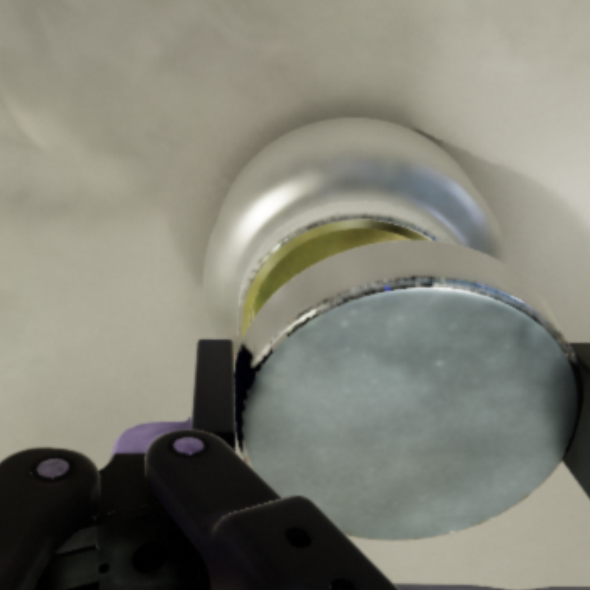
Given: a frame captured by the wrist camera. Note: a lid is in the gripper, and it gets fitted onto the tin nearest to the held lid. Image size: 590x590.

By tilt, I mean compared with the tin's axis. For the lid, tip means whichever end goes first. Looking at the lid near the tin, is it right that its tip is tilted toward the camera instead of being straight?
Yes
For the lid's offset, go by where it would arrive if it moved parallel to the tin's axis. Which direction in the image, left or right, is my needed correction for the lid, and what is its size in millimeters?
Left, 6 mm
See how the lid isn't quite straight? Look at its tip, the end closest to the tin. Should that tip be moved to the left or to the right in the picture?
Right
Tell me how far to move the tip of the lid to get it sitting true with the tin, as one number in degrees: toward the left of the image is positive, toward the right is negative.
-3°
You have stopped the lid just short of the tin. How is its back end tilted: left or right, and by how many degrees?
Right, 3°
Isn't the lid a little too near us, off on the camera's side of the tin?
Yes
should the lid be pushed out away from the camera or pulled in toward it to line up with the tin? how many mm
pushed out away from the camera, 6 mm
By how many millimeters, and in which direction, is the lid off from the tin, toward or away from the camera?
6 mm toward the camera
